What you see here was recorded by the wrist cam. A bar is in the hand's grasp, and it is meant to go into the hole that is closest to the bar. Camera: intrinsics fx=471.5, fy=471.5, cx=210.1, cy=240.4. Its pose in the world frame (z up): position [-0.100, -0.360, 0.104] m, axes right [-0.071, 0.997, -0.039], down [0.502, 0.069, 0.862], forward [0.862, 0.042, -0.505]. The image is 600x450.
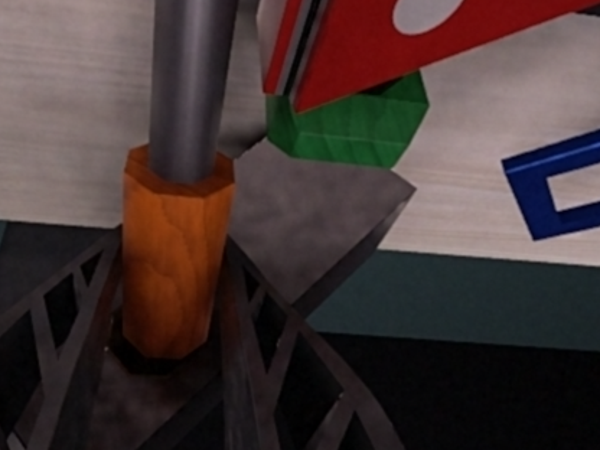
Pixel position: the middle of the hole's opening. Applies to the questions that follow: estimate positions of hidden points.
x=152, y=332
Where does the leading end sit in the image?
x=165, y=325
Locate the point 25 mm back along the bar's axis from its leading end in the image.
x=174, y=233
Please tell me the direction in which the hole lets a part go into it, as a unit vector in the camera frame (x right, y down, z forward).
[-0.03, 0.50, 0.86]
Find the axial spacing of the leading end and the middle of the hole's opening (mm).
4 mm
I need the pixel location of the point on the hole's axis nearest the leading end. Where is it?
x=151, y=326
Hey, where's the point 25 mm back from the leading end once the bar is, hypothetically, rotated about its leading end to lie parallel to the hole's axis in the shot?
x=157, y=271
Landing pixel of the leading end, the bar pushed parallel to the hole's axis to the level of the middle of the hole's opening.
x=166, y=331
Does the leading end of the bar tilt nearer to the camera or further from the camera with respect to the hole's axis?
Nearer
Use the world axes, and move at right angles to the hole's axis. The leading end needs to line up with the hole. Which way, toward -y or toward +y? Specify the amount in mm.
-y, 3 mm
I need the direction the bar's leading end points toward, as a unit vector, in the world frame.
[0.94, -0.04, 0.33]
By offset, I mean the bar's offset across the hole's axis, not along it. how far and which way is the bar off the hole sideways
3 mm right
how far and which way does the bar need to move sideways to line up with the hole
3 mm left
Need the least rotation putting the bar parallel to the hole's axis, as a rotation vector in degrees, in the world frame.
[-1, 20, 5]
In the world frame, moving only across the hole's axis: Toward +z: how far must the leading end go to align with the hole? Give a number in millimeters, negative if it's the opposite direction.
0
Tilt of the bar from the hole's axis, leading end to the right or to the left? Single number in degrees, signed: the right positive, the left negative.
-9.7
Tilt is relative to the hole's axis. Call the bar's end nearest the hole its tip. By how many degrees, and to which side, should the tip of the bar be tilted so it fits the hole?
9.7° to the right
